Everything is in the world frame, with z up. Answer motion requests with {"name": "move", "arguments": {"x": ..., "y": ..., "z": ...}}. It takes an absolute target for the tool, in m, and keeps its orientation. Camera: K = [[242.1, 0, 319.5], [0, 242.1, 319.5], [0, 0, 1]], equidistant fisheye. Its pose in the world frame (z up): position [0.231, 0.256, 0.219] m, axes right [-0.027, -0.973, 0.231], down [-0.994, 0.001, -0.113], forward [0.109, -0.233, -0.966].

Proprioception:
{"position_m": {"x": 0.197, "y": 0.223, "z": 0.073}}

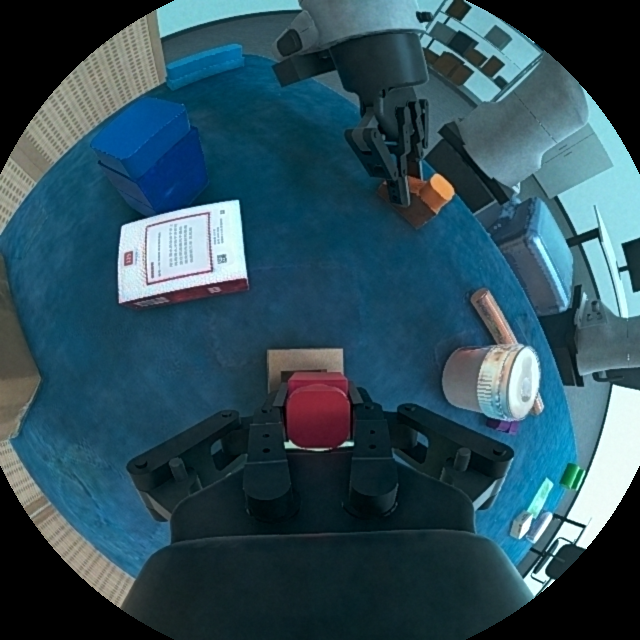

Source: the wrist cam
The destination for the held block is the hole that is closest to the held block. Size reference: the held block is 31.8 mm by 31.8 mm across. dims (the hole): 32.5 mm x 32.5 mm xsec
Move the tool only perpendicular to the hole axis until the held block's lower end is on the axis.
{"name": "move", "arguments": {"x": 0.198, "y": 0.231, "z": 0.073}}
